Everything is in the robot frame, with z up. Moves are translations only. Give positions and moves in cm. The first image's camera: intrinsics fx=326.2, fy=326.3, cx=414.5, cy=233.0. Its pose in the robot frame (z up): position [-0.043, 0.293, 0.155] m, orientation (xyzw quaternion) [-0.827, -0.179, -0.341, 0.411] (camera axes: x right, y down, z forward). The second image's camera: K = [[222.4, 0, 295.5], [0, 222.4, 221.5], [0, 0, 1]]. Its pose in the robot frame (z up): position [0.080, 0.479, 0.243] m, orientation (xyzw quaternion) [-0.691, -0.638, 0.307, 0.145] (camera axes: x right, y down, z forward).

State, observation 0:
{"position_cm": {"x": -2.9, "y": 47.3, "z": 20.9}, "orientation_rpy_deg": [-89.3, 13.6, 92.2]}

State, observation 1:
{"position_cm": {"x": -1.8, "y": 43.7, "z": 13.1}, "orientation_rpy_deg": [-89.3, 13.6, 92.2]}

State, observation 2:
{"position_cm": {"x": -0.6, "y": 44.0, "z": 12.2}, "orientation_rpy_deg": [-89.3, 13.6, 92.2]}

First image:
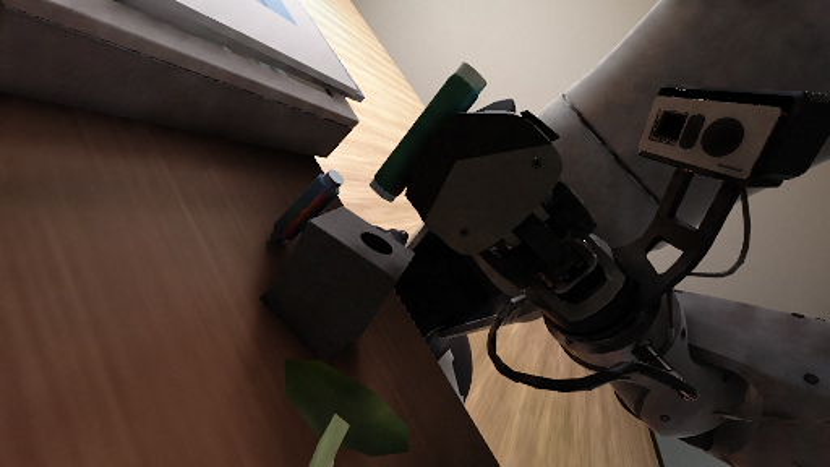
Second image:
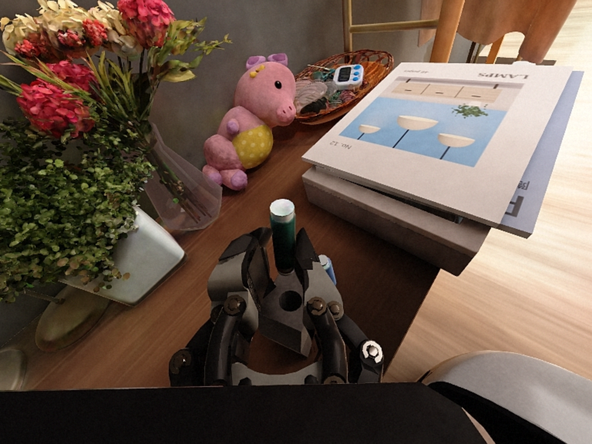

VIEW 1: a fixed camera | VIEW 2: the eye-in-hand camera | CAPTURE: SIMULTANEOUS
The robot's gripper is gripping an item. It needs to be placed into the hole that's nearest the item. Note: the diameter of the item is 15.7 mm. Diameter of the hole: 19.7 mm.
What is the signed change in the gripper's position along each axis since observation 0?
{"x": 2.3, "y": -3.3, "z": -8.7}
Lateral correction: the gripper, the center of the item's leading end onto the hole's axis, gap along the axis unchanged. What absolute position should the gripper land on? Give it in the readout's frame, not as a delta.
{"x": 0.6, "y": 44.4, "z": 12.4}
